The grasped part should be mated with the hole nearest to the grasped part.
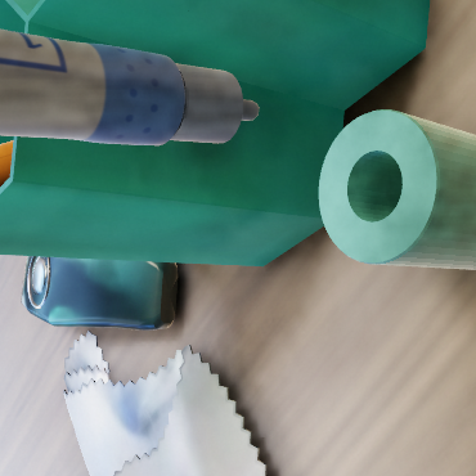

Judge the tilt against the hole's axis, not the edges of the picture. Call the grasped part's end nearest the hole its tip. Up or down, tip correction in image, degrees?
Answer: Down 6°
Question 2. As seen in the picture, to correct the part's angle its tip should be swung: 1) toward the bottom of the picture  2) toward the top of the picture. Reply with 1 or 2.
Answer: 1
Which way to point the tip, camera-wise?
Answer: Away from the camera.
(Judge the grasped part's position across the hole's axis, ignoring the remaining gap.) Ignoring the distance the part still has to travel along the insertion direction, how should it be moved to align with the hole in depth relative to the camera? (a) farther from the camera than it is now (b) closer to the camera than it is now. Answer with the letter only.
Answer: a
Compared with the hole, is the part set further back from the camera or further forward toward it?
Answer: Further forward
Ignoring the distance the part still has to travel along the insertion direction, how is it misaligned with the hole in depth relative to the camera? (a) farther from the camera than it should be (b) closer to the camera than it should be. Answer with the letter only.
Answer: b
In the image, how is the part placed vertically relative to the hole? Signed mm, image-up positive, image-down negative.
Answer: +8.1 mm
